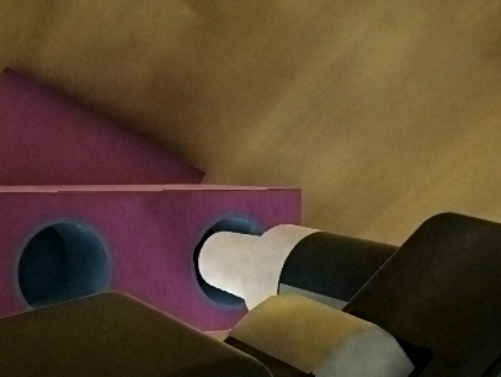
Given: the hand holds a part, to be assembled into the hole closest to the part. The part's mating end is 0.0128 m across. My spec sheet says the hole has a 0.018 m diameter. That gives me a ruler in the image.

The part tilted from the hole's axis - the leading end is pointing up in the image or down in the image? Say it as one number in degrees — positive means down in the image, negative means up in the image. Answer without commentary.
-4
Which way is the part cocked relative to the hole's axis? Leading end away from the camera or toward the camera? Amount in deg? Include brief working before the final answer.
Leading end at (199, 253)
30 mm back along its center line: (312, 283)
If it were straight, that would be at (294, 269)
The difference has a component of 21.5 px away from the camera
At about 4.8 px/mm, that's 21.5 / 4.8 = 4.5 mm
Its rear end leans asin(4.5 / 30) = 9° that way, so its leading end points toward the camera
=> toward, 9°
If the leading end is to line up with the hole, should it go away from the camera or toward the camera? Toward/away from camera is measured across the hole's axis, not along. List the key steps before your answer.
Leading end at (199, 253), hole at (232, 261)
Gap along the axis ≈ 6.5 mm
Pushed straight in, it lands at (182, 250)
Its miss has a component of 50.9 px toward the camera
Scale that way ≈ 4.19 px/mm
Offset = 50.9 / 4.19 = 12.1 mm
=> away
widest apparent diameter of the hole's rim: 88 px
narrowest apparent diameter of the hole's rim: 73 px
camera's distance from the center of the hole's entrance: 19.1 cm
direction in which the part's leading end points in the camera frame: [-0.60, -0.16, 0.79]
